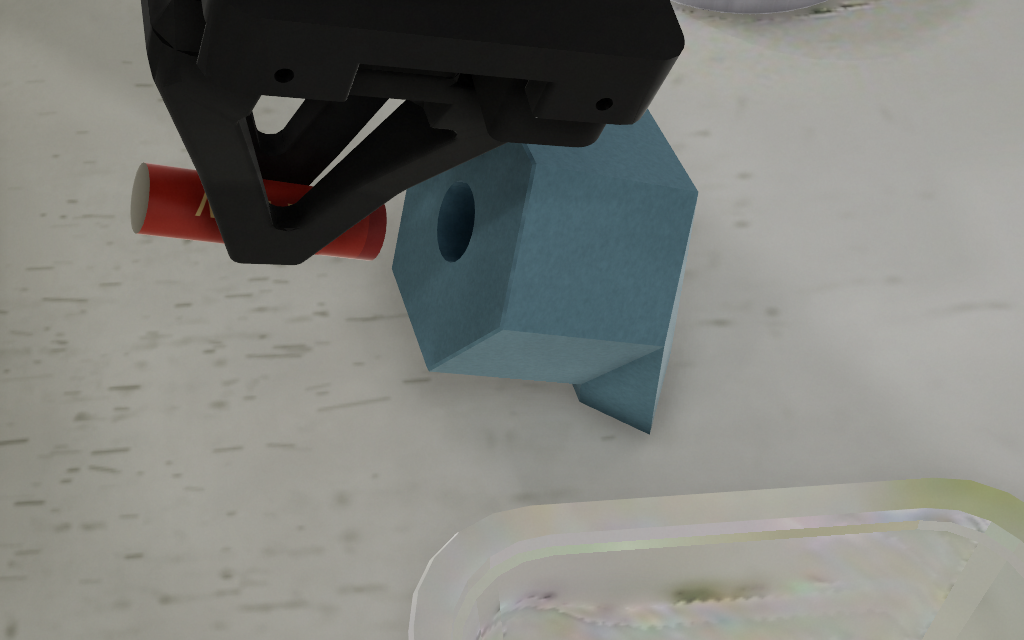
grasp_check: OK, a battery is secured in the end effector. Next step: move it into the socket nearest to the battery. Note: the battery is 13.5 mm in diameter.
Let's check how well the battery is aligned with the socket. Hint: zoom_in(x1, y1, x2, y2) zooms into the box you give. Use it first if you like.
zoom_in(80, 0, 570, 490)
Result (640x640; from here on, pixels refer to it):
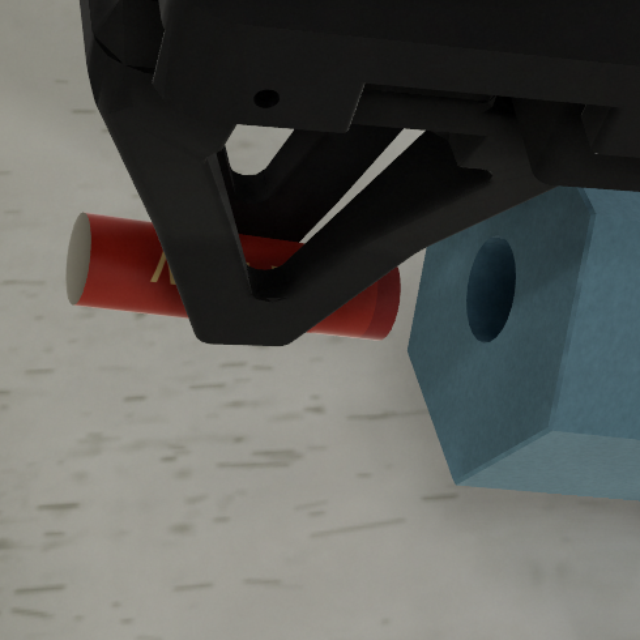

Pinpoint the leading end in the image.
[389, 298]

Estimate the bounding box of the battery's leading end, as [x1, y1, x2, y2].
[372, 256, 407, 341]

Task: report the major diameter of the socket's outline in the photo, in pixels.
108 px

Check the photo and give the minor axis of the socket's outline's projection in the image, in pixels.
48 px

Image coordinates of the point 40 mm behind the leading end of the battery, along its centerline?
[141, 266]

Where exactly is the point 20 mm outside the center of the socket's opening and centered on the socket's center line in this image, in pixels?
[376, 272]

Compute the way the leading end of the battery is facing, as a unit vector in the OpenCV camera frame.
[0.87, 0.09, 0.49]

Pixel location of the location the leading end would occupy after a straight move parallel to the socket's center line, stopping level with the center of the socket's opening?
[482, 311]

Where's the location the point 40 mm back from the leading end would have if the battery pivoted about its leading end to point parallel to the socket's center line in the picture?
[141, 264]

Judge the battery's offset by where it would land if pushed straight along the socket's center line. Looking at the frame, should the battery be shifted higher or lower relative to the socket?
Higher

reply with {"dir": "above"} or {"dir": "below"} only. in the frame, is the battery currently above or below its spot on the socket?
{"dir": "below"}

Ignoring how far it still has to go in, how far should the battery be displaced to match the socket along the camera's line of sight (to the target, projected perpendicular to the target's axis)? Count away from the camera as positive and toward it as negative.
-2 mm

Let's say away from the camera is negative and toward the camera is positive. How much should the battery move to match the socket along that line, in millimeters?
+2 mm

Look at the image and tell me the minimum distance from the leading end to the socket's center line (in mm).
4 mm
